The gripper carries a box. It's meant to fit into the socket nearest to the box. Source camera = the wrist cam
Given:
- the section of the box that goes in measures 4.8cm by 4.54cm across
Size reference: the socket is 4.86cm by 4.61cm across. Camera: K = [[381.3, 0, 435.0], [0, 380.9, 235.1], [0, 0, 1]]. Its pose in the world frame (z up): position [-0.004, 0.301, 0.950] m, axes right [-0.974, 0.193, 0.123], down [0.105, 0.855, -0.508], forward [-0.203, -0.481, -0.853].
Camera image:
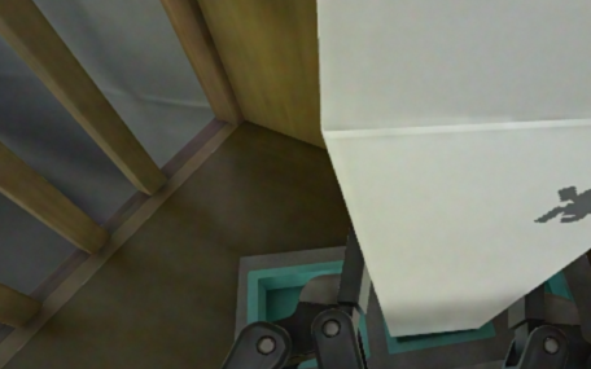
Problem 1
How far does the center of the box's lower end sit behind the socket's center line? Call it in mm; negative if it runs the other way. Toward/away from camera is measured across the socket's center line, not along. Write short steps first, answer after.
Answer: Leading end at (430, 290), socket at (432, 295)
Gap along the axis ≈ 5.2 mm
Pushed straight in, it lands at (429, 293)
Its miss has a component of 0.4 px away from the viewer
Scale that way ≈ 1.68 px/mm
Offset = 0.4 / 1.68 = 0.2 mm
Answer: 0.2

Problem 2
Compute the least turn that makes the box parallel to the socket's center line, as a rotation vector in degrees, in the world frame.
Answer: [9, -5, 0]

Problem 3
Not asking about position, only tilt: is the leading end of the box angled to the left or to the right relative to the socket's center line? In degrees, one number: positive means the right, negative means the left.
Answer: 0

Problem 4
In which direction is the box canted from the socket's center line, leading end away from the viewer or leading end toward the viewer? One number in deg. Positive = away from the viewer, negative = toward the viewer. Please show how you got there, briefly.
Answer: Leading end at (430, 290)
50 mm back along its center line: (437, 263)
If it were straight, that would be at (442, 245)
The difference has a component of 18.4 px toward the viewer
At about 2.06 px/mm, that's 18.4 / 2.06 = 8.9 mm
Its top leans asin(8.9 / 50) = 10° that way, so its leading end points away from the viewer
Answer: 10

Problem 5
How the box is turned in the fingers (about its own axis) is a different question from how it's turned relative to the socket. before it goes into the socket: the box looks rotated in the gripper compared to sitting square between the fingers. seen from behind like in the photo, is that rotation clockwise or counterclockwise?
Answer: counterclockwise

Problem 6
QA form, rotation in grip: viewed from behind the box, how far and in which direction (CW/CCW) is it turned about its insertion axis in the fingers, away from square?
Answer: 10° CCW

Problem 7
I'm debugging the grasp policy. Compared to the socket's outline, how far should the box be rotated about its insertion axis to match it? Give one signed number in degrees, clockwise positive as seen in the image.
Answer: -4°

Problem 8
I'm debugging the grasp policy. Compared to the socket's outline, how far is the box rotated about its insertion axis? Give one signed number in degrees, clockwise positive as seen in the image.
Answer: 4°

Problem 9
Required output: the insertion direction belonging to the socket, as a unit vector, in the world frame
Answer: [0.00, 0.00, -1.00]

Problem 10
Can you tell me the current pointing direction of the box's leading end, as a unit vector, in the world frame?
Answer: [-0.08, -0.16, -0.98]

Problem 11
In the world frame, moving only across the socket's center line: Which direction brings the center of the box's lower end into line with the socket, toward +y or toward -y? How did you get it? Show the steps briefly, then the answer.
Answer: Move to the right ≈ 2.2 mm, along [-0.90, 0.45, 0.00]
Move away from the viewer ≈ -0.2 mm, along [-0.45, -0.90, 0.00]
y: 2.2 × 0.45 + -0.2 × -0.9 = 1.2 mm
Answer: +y

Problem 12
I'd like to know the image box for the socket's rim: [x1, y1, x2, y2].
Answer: [383, 253, 484, 343]

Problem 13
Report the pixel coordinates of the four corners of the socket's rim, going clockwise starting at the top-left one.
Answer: (383, 263), (464, 253), (484, 328), (395, 343)

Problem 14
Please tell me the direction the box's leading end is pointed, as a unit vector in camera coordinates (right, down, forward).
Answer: [-0.07, 0.36, 0.93]

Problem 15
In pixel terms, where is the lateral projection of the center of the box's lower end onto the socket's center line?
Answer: (433, 291)

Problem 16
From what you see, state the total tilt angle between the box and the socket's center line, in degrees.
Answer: 10°
